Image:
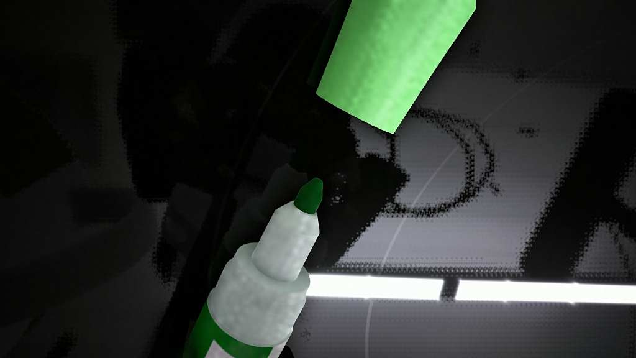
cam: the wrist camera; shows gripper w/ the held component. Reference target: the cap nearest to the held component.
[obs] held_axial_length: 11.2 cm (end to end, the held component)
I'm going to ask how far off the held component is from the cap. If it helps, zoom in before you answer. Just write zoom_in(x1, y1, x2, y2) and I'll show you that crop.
zoom_in(220, 50, 510, 340)
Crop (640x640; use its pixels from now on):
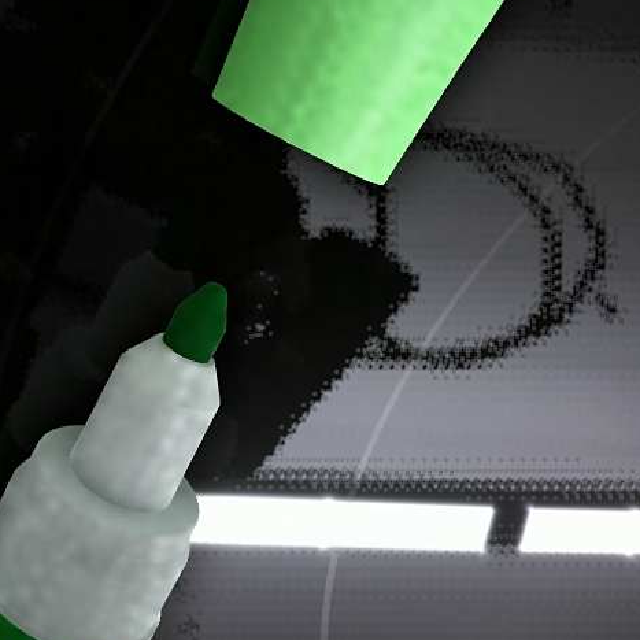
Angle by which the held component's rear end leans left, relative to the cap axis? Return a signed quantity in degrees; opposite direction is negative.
0
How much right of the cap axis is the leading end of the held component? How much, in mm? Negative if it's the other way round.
-0.2
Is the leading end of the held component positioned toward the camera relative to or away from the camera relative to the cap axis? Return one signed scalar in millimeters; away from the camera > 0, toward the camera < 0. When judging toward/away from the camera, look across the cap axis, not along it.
-1.9
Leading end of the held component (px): [218, 285]
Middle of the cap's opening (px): [297, 139]
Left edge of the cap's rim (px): [220, 99]
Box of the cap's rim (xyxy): [219, 99, 375, 180]
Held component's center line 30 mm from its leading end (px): [70, 575]
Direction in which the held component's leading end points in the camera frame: [0.44, -0.87, -0.24]
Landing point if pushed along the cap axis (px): [294, 139]
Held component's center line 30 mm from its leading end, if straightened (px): [70, 570]
